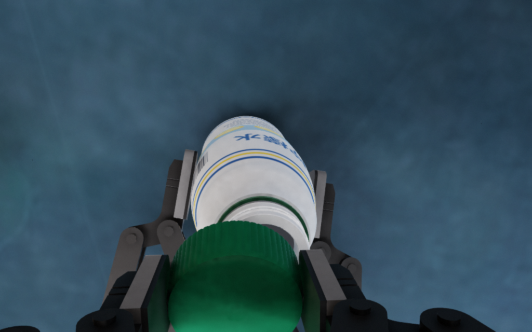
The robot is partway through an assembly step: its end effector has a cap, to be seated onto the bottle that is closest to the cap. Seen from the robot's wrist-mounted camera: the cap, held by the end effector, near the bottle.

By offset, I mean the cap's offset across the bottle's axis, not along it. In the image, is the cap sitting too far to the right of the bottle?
No
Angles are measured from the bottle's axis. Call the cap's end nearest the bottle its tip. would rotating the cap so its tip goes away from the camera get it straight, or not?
yes
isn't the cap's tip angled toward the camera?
yes
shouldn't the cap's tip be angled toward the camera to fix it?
no
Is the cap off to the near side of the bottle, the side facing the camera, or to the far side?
near
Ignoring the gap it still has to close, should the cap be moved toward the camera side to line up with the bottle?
No
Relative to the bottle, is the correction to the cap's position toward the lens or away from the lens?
Away from the lens
